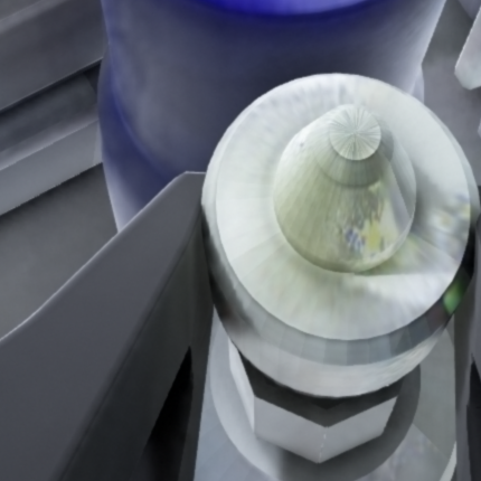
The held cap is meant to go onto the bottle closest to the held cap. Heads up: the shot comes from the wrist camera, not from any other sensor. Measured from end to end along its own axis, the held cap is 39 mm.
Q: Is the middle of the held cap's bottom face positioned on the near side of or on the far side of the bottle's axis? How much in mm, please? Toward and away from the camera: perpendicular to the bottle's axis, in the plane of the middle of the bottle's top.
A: 4 mm to the far side
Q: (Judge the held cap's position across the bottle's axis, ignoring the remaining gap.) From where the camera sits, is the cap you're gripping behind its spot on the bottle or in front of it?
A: Behind
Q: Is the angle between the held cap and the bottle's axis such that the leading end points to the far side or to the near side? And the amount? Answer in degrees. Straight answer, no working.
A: 4° to the far side
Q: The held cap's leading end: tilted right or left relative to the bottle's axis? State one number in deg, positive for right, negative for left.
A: 1
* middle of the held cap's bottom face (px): (330, 268)
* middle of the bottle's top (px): (325, 322)
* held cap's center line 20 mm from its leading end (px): (336, 206)
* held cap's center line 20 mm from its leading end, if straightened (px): (342, 192)
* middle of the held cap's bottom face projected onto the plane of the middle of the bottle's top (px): (328, 282)
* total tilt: 4°
